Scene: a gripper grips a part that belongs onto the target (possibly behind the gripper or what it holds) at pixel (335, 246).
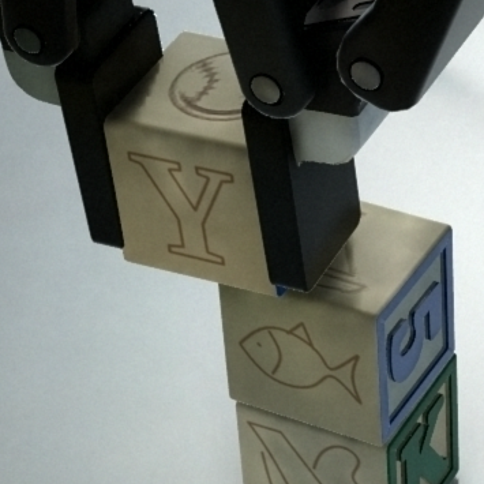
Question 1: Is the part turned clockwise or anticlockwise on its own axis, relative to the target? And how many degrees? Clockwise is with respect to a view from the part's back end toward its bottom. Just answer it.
1 deg anticlockwise

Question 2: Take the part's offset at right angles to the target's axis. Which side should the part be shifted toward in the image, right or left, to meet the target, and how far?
Right, 16 mm

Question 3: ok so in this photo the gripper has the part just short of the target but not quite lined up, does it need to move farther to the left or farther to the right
farther to the right

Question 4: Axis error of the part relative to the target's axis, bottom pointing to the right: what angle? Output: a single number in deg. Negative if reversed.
+3

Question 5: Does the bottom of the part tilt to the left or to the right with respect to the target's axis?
right

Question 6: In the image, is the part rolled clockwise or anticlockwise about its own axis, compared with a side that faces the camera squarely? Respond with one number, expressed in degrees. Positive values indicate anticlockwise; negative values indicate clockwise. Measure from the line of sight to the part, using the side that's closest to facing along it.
-34

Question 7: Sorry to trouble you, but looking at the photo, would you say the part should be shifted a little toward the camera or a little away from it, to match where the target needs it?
toward

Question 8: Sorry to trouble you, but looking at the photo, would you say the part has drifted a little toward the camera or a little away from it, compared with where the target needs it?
away

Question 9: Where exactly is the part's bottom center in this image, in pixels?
(242, 233)

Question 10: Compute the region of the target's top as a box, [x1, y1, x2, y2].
[214, 179, 454, 318]

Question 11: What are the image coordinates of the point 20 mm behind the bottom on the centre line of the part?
(227, 137)

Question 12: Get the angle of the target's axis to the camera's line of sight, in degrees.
53

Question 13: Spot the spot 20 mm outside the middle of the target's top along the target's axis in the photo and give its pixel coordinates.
(330, 150)

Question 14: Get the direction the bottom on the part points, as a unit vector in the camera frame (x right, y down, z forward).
[0.09, 0.78, 0.62]

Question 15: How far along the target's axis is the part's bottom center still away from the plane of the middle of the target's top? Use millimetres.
3 mm

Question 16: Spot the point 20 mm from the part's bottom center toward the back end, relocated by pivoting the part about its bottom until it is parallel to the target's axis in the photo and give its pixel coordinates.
(234, 137)

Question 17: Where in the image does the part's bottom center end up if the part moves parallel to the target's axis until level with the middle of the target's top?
(243, 244)

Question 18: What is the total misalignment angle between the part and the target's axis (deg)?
3
